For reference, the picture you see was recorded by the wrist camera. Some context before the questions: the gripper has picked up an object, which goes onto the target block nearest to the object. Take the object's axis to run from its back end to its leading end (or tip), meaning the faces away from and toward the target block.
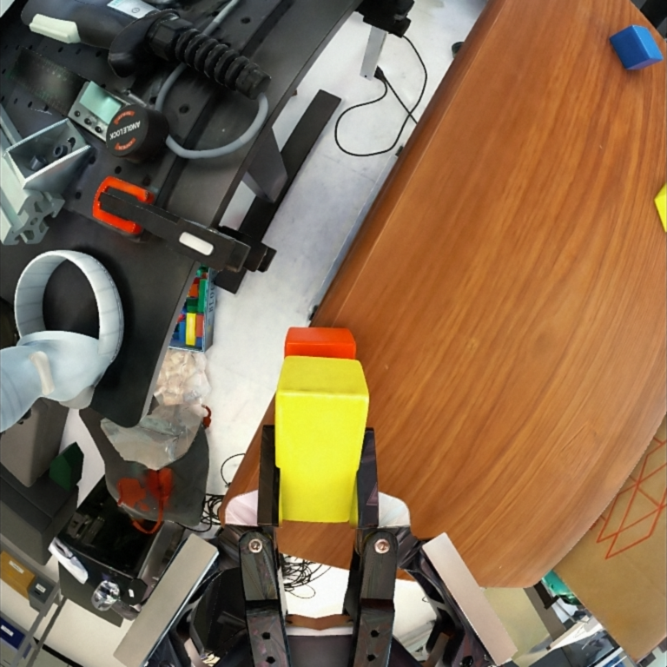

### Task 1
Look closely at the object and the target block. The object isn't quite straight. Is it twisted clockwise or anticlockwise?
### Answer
clockwise
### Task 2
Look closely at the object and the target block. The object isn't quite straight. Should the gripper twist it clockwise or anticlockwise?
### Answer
anticlockwise
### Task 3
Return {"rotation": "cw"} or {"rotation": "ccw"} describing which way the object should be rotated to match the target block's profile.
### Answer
{"rotation": "ccw"}
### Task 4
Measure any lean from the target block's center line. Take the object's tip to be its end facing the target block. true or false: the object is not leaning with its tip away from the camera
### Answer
true
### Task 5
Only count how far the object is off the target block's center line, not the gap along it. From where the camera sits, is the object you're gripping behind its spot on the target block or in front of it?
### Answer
Behind
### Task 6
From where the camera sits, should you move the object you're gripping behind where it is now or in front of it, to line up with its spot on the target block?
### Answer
In front
